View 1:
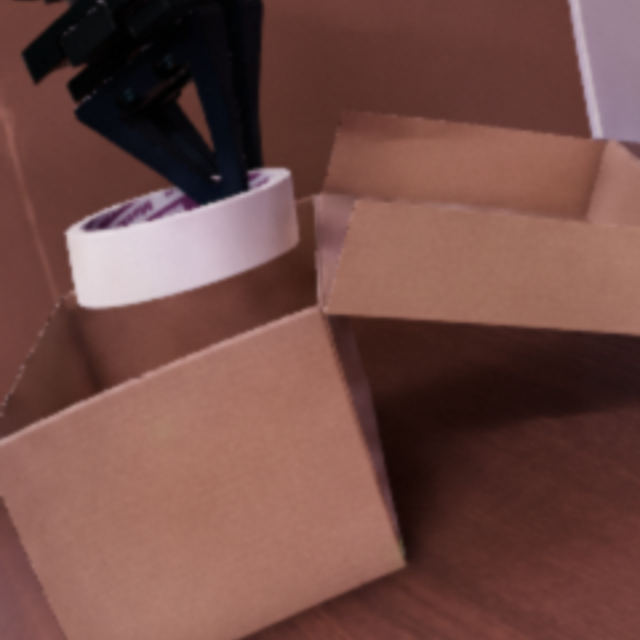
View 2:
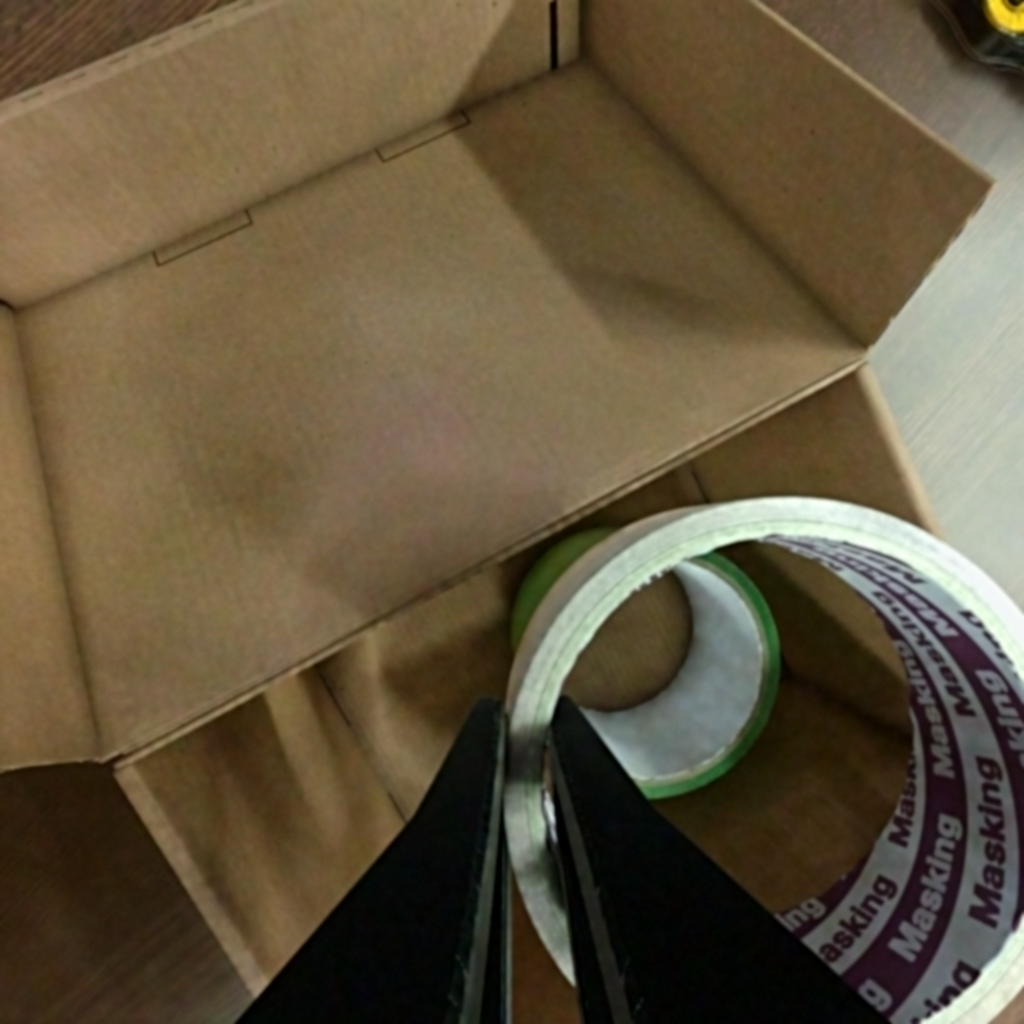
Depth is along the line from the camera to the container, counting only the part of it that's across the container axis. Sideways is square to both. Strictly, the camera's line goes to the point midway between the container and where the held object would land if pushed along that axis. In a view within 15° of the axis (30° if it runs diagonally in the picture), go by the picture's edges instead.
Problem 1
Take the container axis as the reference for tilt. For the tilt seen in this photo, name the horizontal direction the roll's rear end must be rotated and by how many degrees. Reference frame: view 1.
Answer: Left, 7°
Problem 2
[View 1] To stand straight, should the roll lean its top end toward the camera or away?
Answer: toward
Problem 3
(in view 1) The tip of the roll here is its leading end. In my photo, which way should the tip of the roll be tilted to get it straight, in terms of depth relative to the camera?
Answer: Away from the camera
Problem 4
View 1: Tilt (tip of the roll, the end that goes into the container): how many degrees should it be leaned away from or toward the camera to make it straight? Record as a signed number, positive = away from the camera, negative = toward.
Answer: 2°
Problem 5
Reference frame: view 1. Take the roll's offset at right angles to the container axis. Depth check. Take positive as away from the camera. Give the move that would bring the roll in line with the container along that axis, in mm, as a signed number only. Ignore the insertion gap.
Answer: +23.9
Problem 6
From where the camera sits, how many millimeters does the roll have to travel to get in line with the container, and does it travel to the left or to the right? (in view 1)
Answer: 11.1 mm, to the left
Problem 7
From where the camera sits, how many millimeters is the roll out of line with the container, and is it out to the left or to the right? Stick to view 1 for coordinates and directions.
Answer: 11.1 mm, to the right
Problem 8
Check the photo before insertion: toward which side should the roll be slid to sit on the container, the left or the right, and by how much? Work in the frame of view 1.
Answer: The left, 11.1 mm
